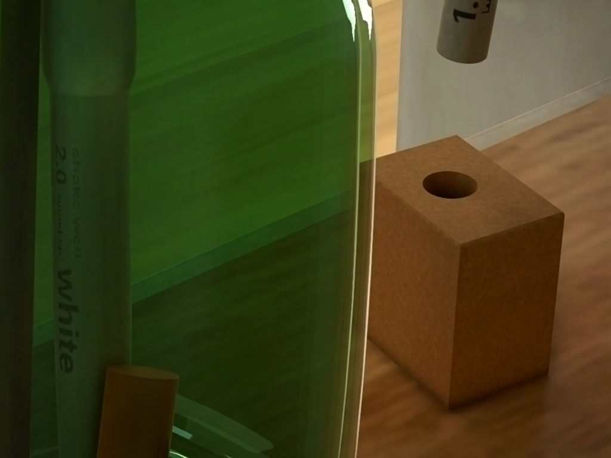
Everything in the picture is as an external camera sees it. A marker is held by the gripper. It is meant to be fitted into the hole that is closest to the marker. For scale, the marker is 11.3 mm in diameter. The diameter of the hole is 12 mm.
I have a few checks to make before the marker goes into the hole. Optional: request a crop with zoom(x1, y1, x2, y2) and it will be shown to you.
zoom(281, 0, 611, 330)
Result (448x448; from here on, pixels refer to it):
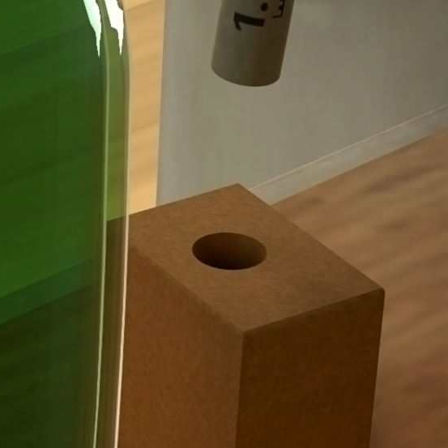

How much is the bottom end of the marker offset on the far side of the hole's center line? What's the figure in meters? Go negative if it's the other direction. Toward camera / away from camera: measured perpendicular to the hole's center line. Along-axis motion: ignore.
0.0051

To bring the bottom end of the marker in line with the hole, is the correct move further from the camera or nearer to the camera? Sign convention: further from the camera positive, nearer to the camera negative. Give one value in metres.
-0.0051

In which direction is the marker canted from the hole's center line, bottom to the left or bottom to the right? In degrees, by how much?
left, 5.8 degrees

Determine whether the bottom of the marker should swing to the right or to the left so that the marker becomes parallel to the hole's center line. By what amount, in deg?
right, 5.8 degrees

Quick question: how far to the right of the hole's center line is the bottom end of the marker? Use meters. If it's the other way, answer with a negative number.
0.0004

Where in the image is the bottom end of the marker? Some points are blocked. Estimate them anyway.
(245, 70)

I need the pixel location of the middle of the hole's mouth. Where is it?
(229, 251)

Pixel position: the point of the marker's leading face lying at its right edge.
(280, 76)

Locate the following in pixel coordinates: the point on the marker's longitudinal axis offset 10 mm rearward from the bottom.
(255, 13)

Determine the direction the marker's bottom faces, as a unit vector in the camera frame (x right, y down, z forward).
[-0.13, 0.84, 0.52]

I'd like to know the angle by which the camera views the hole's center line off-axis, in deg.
60.1 degrees

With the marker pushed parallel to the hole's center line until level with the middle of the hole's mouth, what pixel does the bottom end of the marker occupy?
(233, 235)
